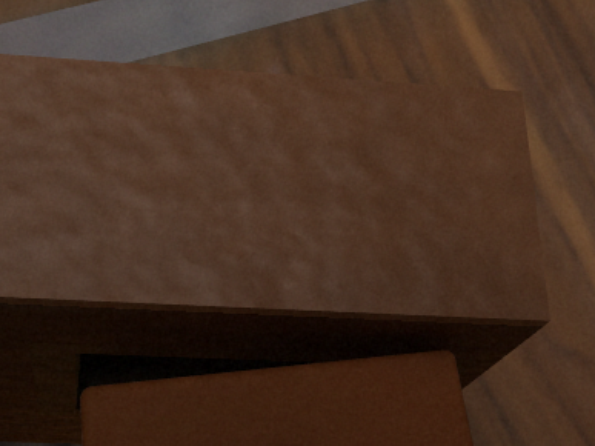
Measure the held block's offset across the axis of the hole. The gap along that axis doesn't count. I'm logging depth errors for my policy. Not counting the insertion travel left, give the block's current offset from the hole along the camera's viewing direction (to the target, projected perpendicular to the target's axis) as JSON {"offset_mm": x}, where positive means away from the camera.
{"offset_mm": -17.5}
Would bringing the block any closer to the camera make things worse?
Yes
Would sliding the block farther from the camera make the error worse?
No
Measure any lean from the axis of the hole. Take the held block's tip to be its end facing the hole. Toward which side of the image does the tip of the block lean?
Left
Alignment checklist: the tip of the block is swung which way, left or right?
left
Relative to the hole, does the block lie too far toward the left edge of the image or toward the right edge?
It lies too far toward the right edge.
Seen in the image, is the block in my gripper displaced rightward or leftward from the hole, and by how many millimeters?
Rightward, 2.8 mm
